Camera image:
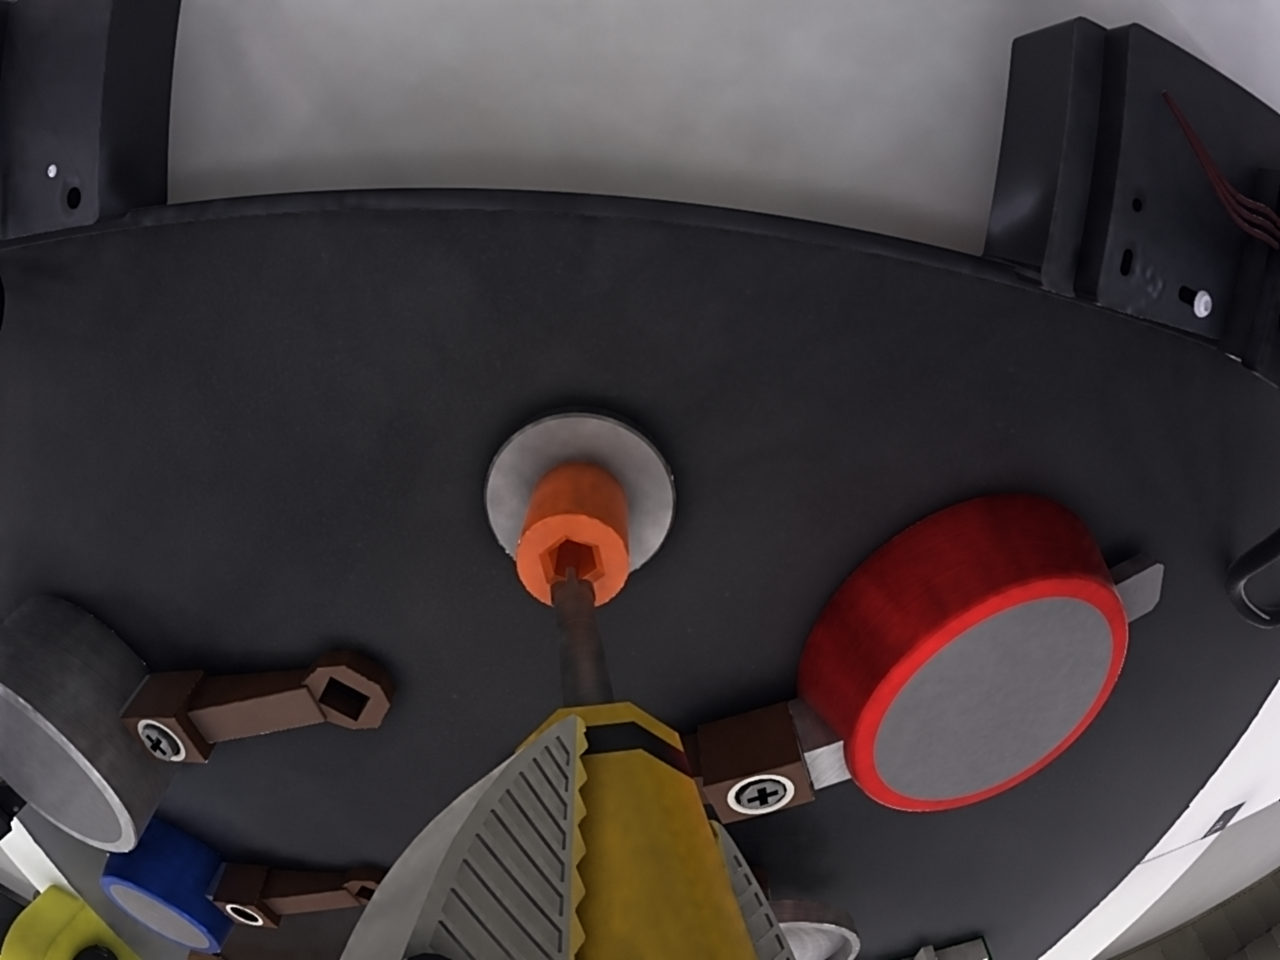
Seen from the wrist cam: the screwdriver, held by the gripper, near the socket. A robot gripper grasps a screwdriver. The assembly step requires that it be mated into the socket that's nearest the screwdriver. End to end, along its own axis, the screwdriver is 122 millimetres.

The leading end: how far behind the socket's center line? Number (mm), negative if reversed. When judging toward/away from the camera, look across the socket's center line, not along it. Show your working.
Leading end at (571, 583), socket at (572, 564)
Gap along the axis ≈ 4.8 mm
Pushed straight in, it lands at (572, 572)
Its miss has a component of 7.2 px away from the viewer
Scale that way ≈ 3.41 px/mm
Offset = 7.2 / 3.41 = 2.1 mm
Final answer: 2.1
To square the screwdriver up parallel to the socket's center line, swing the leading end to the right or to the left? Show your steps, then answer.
Leading end at (571, 583)
50 mm back along its center line: (589, 707)
If it were straight, that would be at (555, 738)
The difference has a component of 30.8 px to the right
At about 5.77 px/mm, that's 30.8 / 5.77 = 5.3 mm
Its tail end leans asin(5.3 / 50) = 6° that way, so its leading end points to the left
Final answer: right
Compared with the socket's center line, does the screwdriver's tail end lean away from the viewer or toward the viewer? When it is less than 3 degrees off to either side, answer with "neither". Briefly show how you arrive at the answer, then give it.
Leading end at (571, 583)
50 mm back along its center line: (589, 707)
If it were straight, that would be at (555, 738)
The difference has a component of 30.6 px toward the viewer
At about 3.85 px/mm, that's 30.6 / 3.85 = 7.9 mm
Its tail end leans asin(7.9 / 50) = 9° that way, so its leading end points away from the viewer
Final answer: toward
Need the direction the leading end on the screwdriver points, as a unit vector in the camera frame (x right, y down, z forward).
[-0.16, -0.28, 0.95]
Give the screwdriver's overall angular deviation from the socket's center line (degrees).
11 degrees
